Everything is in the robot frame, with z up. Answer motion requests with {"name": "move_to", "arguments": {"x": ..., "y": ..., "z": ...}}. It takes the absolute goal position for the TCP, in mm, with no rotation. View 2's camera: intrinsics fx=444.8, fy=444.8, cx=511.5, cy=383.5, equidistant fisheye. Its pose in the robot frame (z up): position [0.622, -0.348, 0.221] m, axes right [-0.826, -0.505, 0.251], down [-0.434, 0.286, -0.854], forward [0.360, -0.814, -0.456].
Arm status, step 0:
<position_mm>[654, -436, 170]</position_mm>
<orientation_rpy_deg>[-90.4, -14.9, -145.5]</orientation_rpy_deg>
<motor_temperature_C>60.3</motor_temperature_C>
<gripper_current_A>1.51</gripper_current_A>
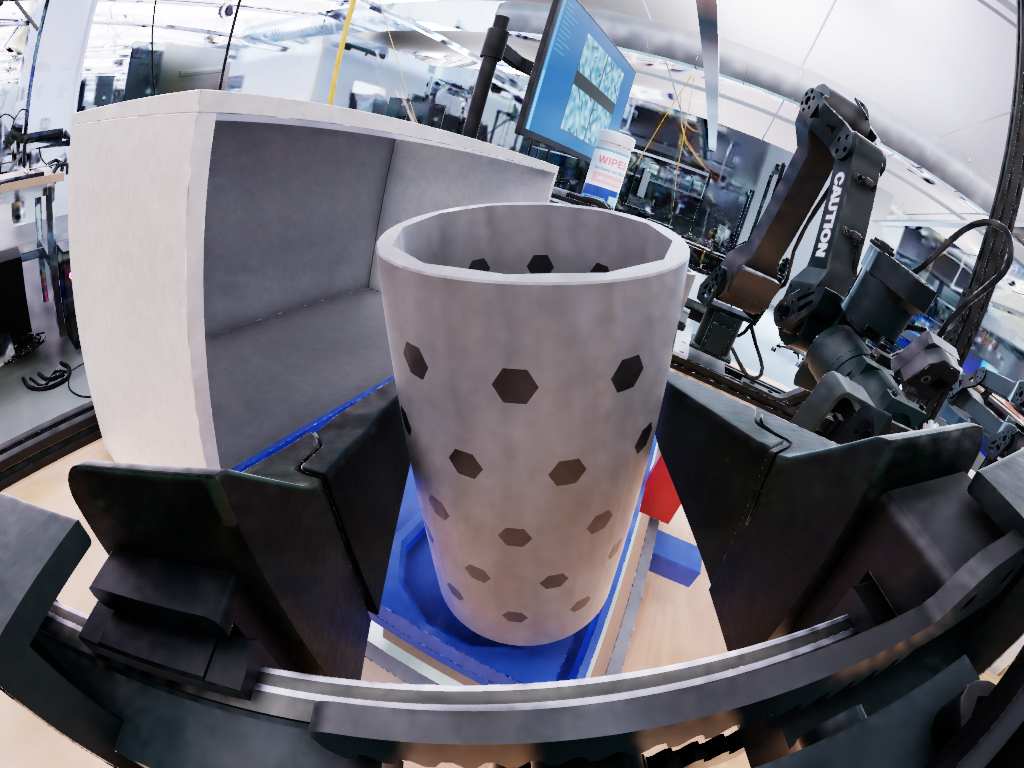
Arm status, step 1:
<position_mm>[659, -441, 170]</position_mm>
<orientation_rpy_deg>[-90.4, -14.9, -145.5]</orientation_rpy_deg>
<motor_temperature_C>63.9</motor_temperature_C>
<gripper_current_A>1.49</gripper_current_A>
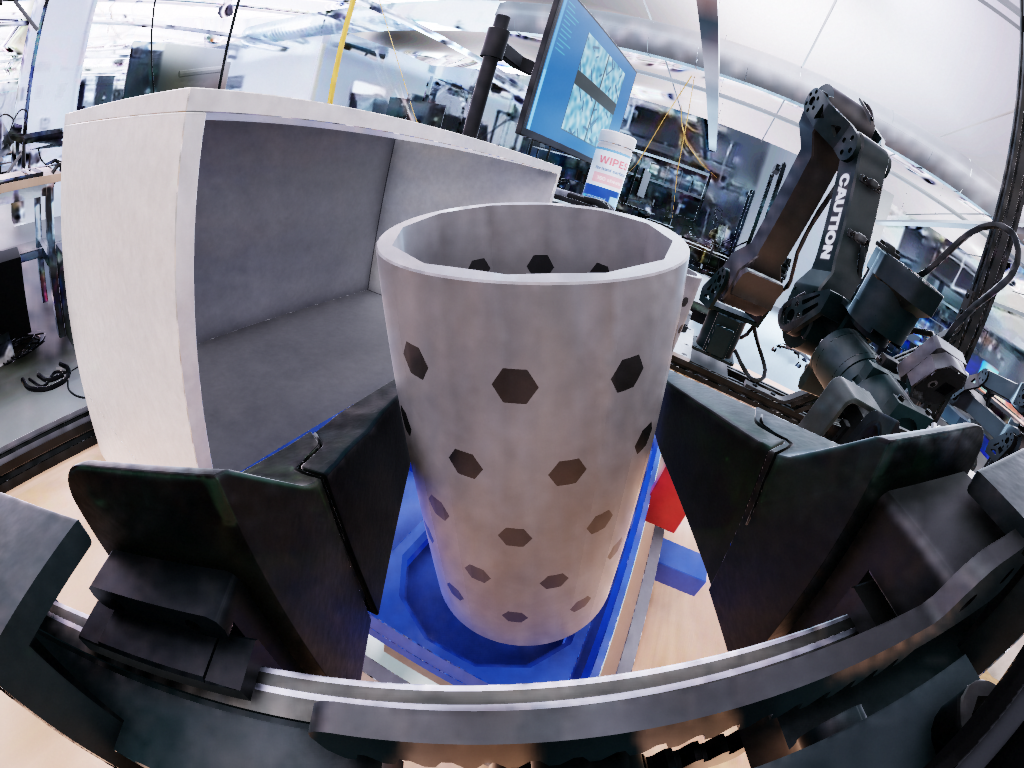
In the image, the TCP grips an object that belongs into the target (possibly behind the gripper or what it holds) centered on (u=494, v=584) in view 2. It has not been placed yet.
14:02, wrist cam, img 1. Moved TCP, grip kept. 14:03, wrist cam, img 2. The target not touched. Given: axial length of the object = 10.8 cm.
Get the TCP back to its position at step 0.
{"name": "move_to", "arguments": {"x": 654, "y": -436, "z": 170}}

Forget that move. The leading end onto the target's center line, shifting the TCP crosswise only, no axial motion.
{"name": "move_to", "arguments": {"x": 666, "y": -438, "z": 170}}
